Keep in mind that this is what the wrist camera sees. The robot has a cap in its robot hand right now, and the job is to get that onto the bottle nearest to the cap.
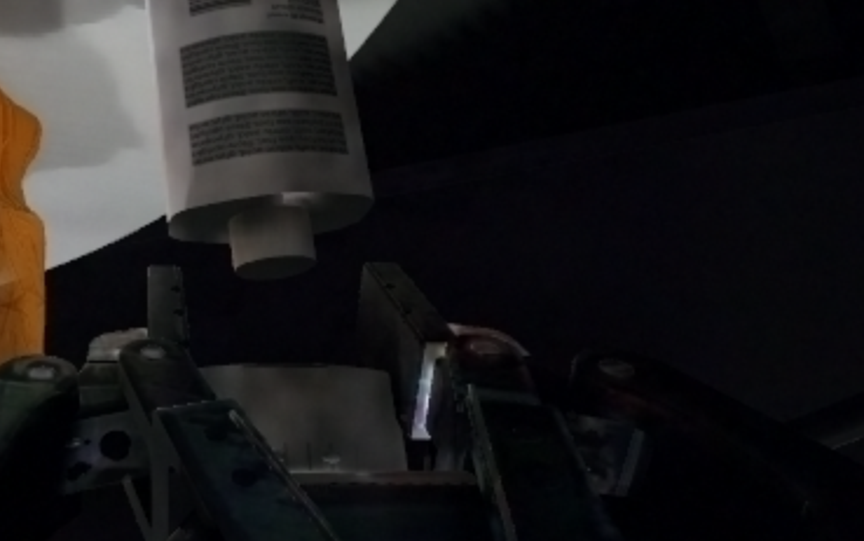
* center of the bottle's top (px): (275,268)
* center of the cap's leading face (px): (278,383)
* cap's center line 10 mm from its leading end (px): (282,430)
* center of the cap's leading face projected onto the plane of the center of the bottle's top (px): (263,270)
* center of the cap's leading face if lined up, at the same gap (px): (291,382)
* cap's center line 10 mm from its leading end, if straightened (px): (285,431)
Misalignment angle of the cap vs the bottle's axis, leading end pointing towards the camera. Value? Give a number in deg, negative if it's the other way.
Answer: -9
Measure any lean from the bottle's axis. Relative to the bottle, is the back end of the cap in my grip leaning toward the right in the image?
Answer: No
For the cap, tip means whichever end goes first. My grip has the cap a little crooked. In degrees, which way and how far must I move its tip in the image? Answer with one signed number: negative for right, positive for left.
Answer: 3°
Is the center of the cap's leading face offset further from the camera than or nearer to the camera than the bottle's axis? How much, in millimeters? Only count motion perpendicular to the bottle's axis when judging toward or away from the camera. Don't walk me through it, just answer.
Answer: 0 mm
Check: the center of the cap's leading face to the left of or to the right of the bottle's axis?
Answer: left
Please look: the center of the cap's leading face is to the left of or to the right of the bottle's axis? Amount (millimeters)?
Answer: left, 3 mm
